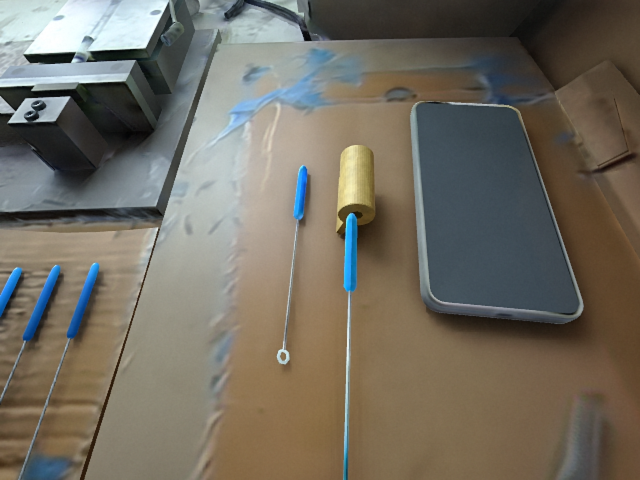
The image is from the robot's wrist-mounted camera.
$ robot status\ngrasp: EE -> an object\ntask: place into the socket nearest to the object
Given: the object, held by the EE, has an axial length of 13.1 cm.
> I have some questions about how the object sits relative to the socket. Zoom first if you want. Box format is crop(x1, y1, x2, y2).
crop(300, 160, 400, 260)
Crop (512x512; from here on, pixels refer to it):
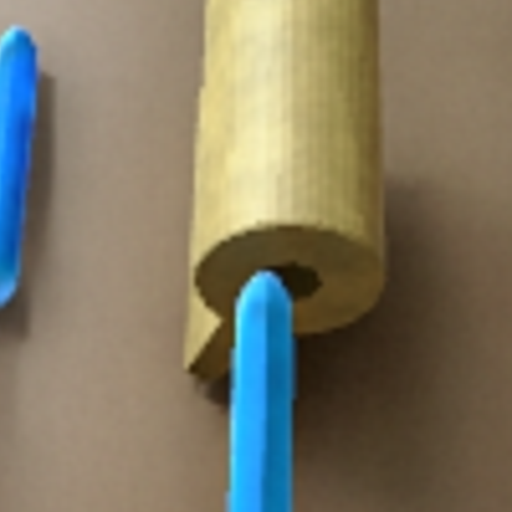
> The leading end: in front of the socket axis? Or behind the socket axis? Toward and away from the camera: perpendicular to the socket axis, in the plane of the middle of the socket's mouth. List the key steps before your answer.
Leading end at [265, 281], socket at [288, 282]
Gap along the axis ≈ 4.4 mm
Pushed straight in, it lands at [266, 247]
Its miss has a component of 35.0 px toward the viewer
Scale that way ≈ 5.52 px/mm
Offset = 35.0 / 5.52 = 6.3 mm
=> in front
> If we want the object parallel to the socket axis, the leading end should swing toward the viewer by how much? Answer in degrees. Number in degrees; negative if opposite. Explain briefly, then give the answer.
If it were straight, the object would be seen about 54° from end-on
It's seen about 51° from end-on
Its rear end leans 54 - 51 = 3° toward the viewer, so its leading end points away from the viewer
=> 3
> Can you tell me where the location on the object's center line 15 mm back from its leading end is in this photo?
[262, 397]
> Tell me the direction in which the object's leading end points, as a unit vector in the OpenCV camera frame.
[0.08, -0.82, 0.57]
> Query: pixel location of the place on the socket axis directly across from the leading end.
[288, 316]
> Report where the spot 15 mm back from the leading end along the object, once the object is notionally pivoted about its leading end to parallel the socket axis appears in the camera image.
[262, 403]
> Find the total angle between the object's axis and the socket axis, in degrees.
4
